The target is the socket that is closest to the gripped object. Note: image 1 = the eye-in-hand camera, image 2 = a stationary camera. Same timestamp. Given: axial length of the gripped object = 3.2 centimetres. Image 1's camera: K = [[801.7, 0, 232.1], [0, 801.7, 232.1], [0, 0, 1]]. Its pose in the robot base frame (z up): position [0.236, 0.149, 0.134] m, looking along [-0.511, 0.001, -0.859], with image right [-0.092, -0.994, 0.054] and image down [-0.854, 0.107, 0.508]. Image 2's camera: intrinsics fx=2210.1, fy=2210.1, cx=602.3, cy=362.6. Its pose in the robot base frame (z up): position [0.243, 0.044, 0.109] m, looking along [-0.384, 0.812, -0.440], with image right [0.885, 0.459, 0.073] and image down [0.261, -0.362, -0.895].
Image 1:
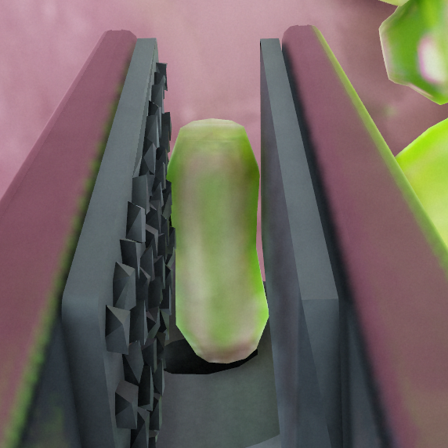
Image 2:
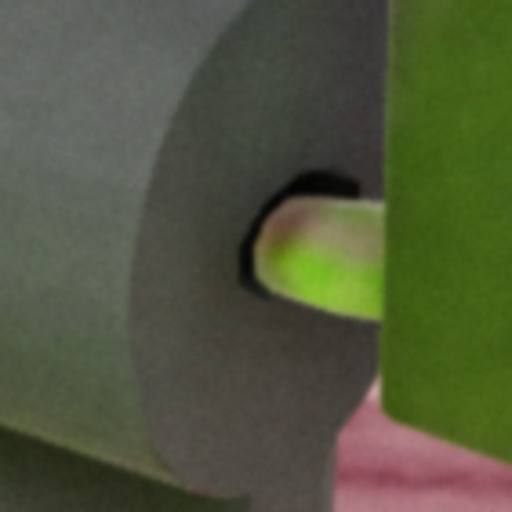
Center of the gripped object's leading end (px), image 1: (226, 346)
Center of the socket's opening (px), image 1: (204, 353)
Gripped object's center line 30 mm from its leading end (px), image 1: (201, 145)
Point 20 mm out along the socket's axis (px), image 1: (186, 221)
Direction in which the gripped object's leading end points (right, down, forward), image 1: [0.08, 0.80, 0.59]
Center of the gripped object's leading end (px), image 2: (290, 243)
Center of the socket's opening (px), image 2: (301, 231)
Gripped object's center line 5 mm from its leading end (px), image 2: (356, 256)
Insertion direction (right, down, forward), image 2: [-0.89, -0.26, 0.38]
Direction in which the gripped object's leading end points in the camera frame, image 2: [-0.89, -0.18, 0.42]
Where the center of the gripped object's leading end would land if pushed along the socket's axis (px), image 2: (276, 239)
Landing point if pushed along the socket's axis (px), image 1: (227, 353)
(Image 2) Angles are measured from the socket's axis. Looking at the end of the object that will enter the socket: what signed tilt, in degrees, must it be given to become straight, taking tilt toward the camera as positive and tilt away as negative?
3°
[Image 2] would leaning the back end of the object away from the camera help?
yes
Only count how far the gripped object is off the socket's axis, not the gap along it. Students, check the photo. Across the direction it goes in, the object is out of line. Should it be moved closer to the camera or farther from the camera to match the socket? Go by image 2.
Farther
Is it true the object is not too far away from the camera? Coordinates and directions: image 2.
Yes
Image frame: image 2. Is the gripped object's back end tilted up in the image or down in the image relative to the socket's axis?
Up
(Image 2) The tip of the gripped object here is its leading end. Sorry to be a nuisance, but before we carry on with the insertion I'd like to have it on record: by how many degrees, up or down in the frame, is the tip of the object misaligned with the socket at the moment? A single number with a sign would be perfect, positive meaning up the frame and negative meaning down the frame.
-5°
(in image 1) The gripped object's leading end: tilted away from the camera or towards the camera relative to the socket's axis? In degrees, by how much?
Away, 5°
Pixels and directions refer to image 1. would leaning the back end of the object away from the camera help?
yes
